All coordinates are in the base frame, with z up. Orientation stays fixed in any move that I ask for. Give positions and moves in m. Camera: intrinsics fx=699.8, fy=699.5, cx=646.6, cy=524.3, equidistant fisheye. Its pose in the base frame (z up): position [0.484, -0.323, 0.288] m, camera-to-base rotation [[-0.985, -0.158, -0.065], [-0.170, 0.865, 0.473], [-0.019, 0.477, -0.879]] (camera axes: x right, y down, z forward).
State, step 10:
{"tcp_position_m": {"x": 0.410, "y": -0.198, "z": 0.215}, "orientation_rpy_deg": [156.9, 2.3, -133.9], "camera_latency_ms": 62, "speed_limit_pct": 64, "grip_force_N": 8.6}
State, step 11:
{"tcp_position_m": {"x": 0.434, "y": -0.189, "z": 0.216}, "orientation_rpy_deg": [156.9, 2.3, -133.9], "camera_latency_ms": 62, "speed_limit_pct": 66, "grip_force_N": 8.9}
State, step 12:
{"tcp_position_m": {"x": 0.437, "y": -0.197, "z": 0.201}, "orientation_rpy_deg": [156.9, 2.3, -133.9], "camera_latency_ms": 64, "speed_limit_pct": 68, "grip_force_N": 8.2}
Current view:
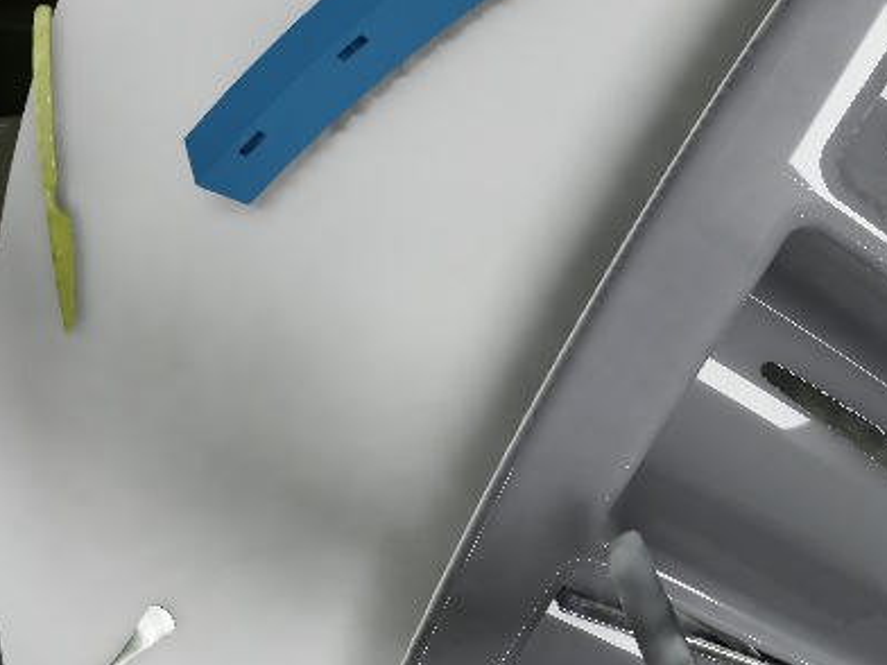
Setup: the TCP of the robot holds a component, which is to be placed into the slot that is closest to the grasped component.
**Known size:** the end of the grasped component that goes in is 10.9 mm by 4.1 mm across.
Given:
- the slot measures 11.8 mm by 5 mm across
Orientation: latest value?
[156.9, 2.3, -133.9]
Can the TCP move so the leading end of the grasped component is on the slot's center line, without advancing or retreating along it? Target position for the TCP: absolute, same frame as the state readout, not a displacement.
{"x": 0.437, "y": -0.196, "z": 0.201}
